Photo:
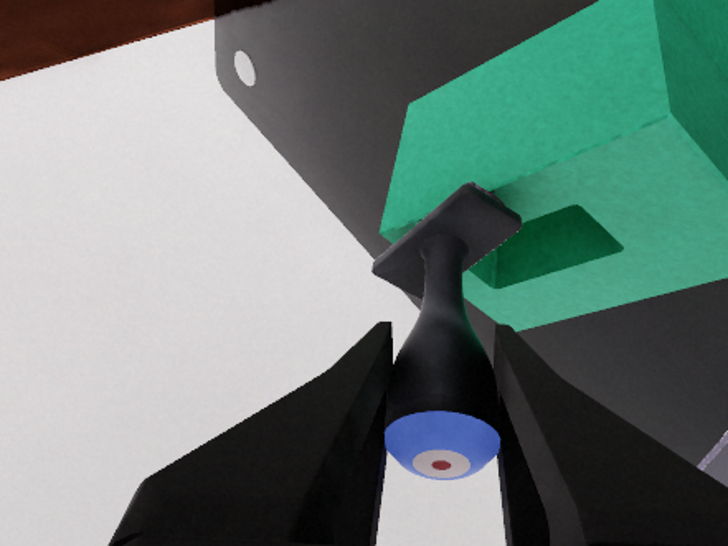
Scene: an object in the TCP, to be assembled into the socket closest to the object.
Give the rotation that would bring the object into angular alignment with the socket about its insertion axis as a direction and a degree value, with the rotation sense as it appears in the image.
clockwise 10.8 deg
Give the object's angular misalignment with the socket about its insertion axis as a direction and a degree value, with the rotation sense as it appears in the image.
anticlockwise 10.8 deg
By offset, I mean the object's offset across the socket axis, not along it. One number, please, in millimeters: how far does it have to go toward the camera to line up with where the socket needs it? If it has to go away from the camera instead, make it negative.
-12 mm
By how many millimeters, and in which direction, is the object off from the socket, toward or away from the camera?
12 mm toward the camera
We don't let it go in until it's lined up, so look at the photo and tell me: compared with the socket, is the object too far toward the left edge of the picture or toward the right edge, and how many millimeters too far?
Toward the left edge, 23 mm
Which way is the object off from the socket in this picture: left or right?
left
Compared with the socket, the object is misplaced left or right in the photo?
Left
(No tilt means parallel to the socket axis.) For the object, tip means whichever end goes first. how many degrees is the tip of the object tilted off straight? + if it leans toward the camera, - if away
-7.9°
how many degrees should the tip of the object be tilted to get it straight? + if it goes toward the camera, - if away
+7.9°
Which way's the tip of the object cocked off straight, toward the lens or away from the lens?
Away
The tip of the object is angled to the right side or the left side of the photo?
It is angled to the left side.
